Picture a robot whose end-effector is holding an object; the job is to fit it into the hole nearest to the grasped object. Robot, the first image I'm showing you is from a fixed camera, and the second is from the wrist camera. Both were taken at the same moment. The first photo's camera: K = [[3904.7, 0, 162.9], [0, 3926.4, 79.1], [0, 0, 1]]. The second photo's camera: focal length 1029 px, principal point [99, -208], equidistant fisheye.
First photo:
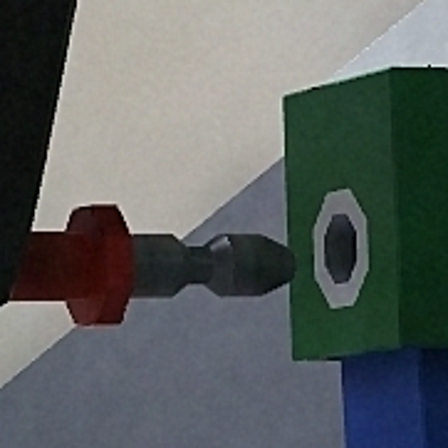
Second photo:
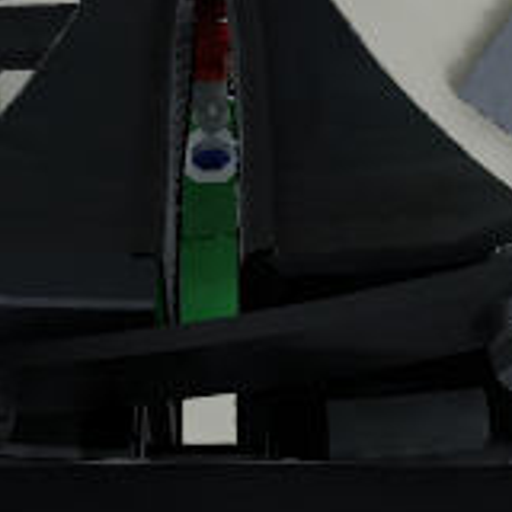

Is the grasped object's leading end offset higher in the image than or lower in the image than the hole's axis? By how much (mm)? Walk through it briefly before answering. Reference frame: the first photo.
Leading end at [291, 265], hole at [341, 248]
Gap along the axis ≈ 5.2 mm
Pushed straight in, it lands at [340, 265]
Its miss has a component of 17.0 px toward the bottom of the picture
Scale that way ≈ 10.59 px/mm
Offset = 17.0 / 10.59 = 1.6 mm
Answer: 1.6 mm lower

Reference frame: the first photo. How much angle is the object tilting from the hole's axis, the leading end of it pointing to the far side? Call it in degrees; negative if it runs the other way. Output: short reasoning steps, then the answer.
If it were straight, the object would be seen about 63° from end-on
It's seen about 64° from end-on
Its tail end leans 64 - 63 = 1° to the far side, so its leading end points to the near side
Answer: -1

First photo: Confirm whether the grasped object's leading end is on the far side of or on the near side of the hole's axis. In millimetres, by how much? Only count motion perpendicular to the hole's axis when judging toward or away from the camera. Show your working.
The first photo: leading end at [291, 265], hole at [341, 248]
The second photo: leading end at [211, 128], hole at [211, 155]
Let g be the gap along the axis, d the offset away from the first photo's camera, and s the offset downward in the first photo
s ≈ 1.6 mm
In the first photo it looks 4.7 mm out along the axis: 0.89 g + 0.46 d = 4.7
In the second photo it looks 0.3 mm across the axis (right is positive): 0.99 d + 0.11 s = 0.3
Solving: g = 5.2 mm, d = 0.1 mm
Answer: 0.1 mm to the far side
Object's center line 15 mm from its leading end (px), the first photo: [146, 265]
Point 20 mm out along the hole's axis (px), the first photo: [149, 246]
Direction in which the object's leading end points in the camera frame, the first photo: [0.91, 0.02, 0.41]
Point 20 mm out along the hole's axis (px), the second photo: [206, 79]
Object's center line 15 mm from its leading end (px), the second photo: [209, 69]
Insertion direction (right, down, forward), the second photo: [0.11, 0.82, 0.56]
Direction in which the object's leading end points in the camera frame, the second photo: [0.09, 0.82, 0.56]
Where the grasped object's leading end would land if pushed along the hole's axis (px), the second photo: [212, 147]
